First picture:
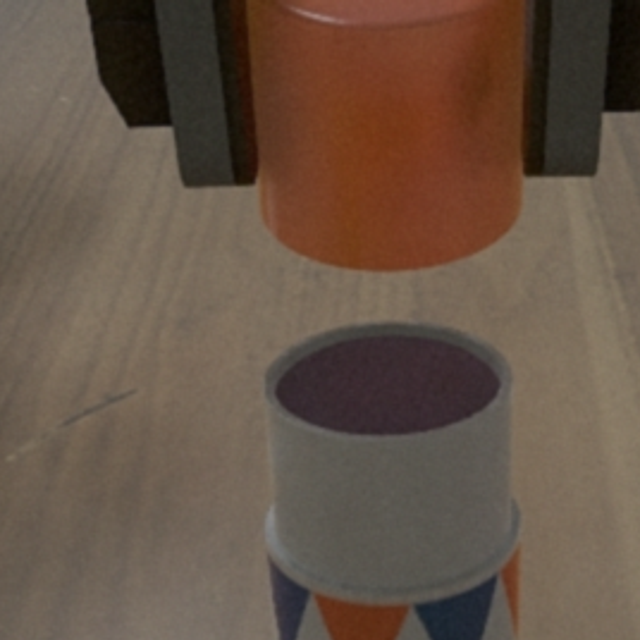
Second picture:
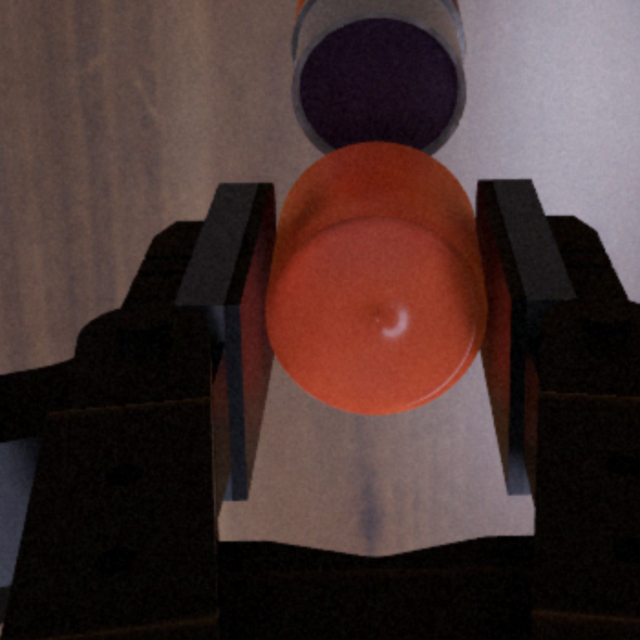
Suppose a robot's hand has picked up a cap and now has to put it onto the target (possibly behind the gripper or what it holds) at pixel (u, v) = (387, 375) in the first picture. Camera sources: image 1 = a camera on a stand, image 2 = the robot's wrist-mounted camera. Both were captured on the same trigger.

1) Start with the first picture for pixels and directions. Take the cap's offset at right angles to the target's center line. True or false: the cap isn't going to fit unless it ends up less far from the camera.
True
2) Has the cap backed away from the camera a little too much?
Yes
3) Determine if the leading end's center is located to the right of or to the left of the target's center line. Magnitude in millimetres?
right, 0.9 mm
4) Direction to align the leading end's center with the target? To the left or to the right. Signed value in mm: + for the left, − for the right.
+0.9
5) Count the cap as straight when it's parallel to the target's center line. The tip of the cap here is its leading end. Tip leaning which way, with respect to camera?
Away from the camera.
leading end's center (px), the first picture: (390, 201)
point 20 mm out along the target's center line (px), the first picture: (381, 185)
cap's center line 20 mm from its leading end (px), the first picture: (385, 17)
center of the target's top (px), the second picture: (379, 94)
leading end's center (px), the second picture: (377, 236)
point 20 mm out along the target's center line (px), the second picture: (379, 158)
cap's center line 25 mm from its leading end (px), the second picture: (376, 318)
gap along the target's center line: 12.0 mm
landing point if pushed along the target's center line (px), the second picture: (377, 193)
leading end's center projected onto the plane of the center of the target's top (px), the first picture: (393, 305)
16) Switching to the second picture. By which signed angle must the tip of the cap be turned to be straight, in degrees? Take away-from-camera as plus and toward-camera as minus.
-8°
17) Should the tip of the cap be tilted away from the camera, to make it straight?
No
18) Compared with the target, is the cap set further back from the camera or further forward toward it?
Further back
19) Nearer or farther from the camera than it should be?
farther
